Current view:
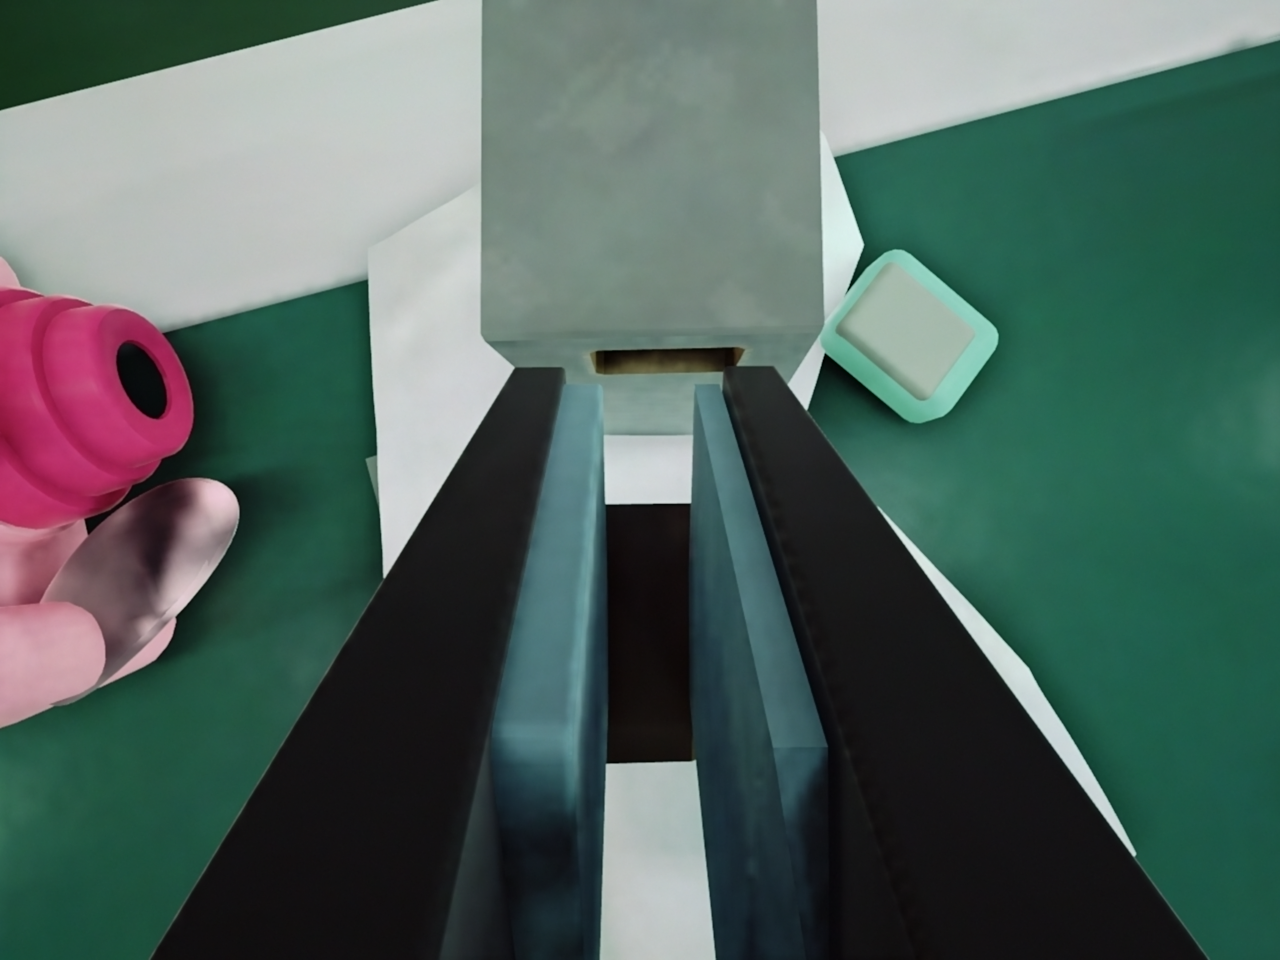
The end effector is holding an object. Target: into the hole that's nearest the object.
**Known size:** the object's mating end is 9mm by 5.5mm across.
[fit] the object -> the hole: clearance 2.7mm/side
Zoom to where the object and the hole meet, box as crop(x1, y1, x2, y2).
crop(380, 260, 940, 820)
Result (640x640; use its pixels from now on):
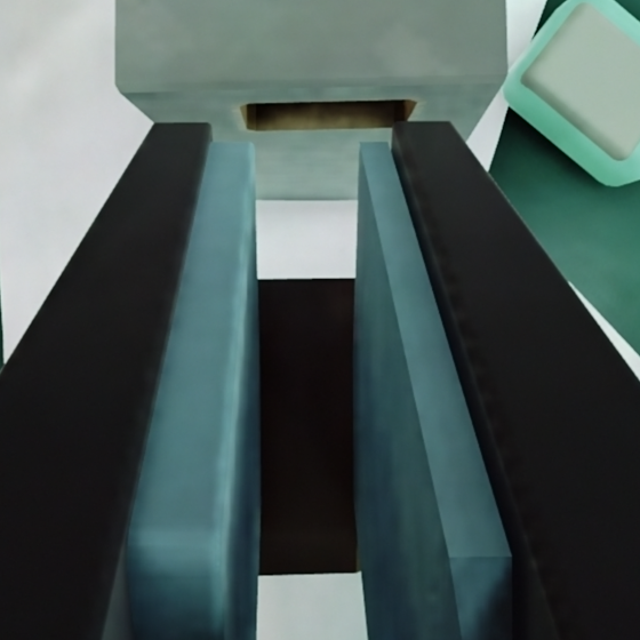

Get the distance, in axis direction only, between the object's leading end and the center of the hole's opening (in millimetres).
13.3

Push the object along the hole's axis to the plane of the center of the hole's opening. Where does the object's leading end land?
(301, 115)

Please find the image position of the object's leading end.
(303, 278)

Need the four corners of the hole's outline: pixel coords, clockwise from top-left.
(230, 103), (418, 99), (410, 127), (248, 131)

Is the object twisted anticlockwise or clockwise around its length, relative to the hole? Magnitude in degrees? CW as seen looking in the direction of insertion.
7 degrees clockwise

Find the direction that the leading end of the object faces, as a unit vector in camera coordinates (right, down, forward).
[-0.01, -1.00, 0.04]

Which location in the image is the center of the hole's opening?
(326, 116)

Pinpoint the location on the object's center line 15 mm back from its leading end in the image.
(305, 464)

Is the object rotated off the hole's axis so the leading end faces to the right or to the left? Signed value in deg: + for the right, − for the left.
0

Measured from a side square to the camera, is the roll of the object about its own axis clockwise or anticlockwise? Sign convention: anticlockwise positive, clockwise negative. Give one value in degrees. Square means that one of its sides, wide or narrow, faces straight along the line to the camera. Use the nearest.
-3

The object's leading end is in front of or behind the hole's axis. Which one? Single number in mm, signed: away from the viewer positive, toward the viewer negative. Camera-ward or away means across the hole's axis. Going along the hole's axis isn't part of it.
-0.5

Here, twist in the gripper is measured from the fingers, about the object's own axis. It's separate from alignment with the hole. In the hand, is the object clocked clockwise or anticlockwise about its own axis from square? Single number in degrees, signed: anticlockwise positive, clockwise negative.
-2
